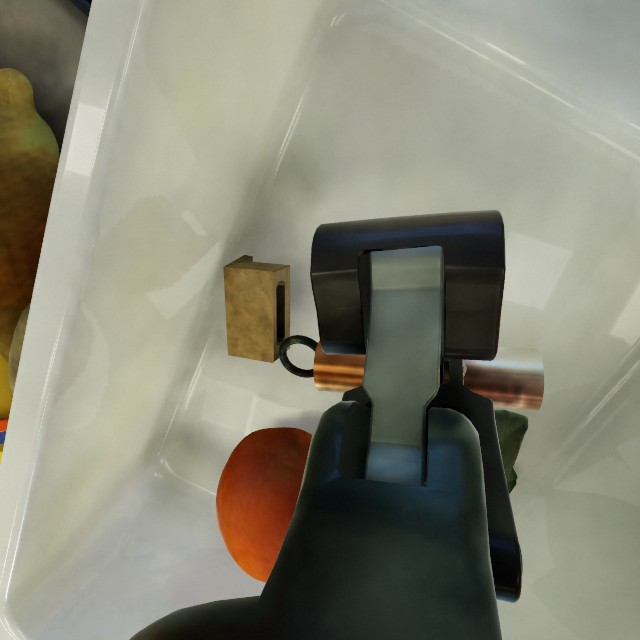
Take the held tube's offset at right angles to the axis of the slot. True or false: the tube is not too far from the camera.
False
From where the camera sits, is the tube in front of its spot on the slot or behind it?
behind
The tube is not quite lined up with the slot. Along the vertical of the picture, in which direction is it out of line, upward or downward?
Downward
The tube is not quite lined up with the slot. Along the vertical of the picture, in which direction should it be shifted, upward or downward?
Upward
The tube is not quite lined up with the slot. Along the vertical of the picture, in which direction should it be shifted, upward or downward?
Upward
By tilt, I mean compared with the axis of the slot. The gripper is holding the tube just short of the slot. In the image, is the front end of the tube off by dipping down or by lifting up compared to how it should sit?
down
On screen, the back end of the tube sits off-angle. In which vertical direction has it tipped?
Up
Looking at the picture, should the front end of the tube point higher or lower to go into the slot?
higher
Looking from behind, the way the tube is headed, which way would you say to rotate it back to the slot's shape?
Clockwise.
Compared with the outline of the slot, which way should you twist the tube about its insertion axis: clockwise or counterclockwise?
Twist it clockwise.
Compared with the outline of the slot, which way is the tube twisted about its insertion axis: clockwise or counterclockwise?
It's twisted counterclockwise.
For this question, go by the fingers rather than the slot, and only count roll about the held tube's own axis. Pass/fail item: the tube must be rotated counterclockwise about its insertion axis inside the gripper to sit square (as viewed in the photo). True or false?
False
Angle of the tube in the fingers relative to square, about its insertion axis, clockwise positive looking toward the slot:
-12°
